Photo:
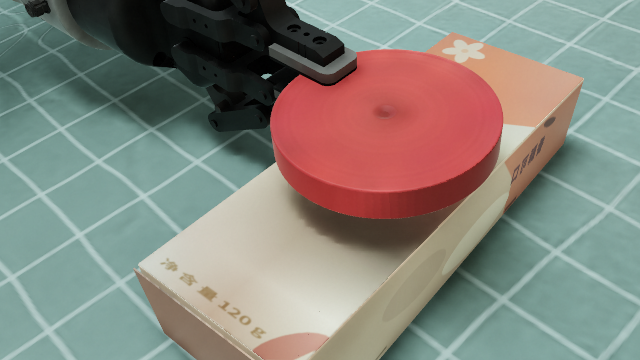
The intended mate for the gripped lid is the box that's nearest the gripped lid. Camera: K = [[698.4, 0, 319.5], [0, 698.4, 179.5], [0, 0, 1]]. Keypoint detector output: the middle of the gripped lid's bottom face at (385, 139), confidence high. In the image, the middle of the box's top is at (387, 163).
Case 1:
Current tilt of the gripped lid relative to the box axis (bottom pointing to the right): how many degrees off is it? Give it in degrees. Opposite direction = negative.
-1
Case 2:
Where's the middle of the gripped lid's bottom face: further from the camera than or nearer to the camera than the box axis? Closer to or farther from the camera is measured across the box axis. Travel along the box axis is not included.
Nearer
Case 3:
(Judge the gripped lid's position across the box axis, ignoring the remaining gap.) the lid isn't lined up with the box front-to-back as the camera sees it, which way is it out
forward, toward the camera
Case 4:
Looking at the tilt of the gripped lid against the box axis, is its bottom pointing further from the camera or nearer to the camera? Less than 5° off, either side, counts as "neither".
neither
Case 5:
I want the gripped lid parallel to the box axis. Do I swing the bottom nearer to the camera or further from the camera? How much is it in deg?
0°
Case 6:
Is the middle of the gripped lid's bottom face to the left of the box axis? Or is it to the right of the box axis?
Left
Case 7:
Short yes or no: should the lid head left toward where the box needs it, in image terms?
No
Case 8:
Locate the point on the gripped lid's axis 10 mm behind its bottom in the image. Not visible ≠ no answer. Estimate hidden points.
(384, 120)
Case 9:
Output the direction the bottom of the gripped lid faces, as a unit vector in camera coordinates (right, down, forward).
[0.07, 0.73, 0.68]
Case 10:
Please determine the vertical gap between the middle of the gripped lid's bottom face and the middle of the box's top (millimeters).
18.9
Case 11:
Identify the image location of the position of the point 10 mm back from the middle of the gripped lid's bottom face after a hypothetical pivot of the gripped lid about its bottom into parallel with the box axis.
(384, 120)
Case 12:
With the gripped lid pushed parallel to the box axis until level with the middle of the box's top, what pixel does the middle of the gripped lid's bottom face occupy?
(386, 171)
